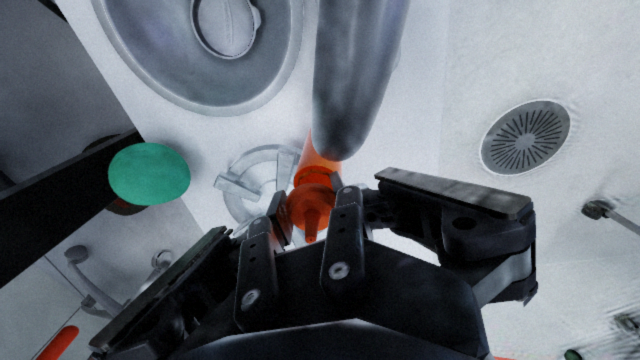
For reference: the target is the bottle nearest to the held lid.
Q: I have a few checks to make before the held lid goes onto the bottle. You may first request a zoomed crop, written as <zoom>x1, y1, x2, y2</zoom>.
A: <zoom>240, 140, 370, 270</zoom>
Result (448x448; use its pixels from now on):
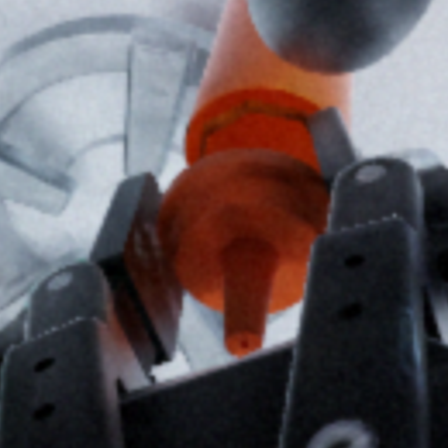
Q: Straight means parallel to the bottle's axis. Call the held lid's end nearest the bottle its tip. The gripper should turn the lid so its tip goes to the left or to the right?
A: So the tip goes to the right.
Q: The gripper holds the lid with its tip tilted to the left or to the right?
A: The tip is tilted to the left.
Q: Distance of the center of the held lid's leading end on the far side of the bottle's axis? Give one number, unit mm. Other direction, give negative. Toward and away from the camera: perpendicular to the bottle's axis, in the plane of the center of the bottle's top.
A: 3
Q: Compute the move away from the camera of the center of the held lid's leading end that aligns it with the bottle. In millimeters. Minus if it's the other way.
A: -3
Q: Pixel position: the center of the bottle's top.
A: (264, 168)
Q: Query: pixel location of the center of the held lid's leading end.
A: (249, 221)
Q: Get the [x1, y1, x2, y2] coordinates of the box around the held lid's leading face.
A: [158, 144, 340, 288]
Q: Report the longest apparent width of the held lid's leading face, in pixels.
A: 182 px
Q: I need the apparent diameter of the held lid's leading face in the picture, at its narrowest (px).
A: 144 px
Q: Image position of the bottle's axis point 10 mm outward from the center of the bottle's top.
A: (260, 197)
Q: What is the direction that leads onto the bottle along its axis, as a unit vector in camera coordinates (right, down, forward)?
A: [0.05, -0.53, 0.85]
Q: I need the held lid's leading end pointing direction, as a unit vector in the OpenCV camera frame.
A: [-0.04, -0.53, 0.85]
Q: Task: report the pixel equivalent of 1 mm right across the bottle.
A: 4.9
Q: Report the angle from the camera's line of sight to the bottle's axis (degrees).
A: 34°
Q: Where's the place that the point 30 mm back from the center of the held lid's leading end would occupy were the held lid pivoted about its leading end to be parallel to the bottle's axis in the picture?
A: (235, 336)
